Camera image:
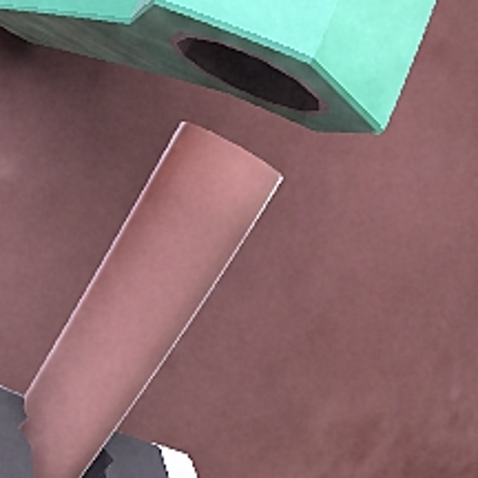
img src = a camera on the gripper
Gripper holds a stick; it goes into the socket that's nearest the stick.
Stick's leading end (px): [232, 149]
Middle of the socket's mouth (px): [247, 75]
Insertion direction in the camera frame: [0.43, -0.90, -0.09]
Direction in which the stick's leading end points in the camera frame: [0.48, -0.87, -0.11]
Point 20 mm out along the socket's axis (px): [168, 241]
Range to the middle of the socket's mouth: 7.4 cm
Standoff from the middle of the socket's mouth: 8 mm
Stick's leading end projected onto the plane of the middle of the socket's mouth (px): [265, 77]
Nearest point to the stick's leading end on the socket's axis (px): [215, 145]
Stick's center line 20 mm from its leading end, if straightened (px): [147, 322]
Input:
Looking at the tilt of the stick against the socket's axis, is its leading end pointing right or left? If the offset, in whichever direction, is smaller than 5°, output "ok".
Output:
ok
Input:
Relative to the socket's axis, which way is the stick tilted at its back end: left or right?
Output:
Left
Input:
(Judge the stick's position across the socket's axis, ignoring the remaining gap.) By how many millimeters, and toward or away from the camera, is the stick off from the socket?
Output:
3 mm toward the camera.
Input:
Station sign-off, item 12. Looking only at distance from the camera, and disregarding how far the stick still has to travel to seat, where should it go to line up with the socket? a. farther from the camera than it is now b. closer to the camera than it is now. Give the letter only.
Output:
a
